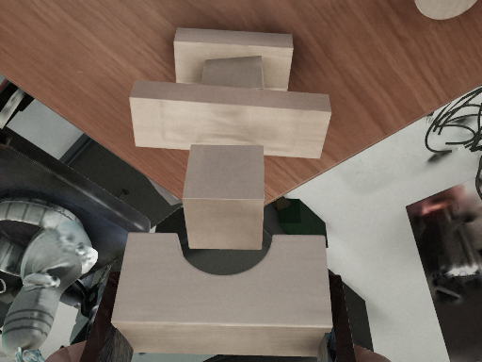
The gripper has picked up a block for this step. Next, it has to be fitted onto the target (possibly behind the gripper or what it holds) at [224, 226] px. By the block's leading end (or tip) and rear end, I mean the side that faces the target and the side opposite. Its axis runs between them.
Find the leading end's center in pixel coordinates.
[228, 254]
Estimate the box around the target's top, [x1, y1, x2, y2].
[180, 198, 264, 251]
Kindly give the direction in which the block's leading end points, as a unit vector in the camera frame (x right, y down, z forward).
[0.03, -0.81, 0.58]
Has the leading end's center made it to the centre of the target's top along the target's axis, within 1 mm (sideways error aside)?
No
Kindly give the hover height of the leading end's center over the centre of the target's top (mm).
18.3 mm
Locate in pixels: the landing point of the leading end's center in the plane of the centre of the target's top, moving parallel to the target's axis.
[230, 212]
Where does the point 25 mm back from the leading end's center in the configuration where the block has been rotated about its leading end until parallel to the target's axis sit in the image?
[223, 324]
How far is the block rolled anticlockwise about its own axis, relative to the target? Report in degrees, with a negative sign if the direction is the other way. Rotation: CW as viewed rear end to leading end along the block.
1
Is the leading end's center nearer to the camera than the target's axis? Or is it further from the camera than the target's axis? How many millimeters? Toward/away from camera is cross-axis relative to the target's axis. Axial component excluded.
Nearer, 8.2 mm
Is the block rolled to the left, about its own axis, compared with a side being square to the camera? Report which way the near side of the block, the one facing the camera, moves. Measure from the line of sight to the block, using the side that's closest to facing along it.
Yes
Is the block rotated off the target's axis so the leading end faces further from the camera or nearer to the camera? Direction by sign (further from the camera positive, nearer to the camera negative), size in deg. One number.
-9
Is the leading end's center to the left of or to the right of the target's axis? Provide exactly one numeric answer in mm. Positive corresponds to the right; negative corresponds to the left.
2.0
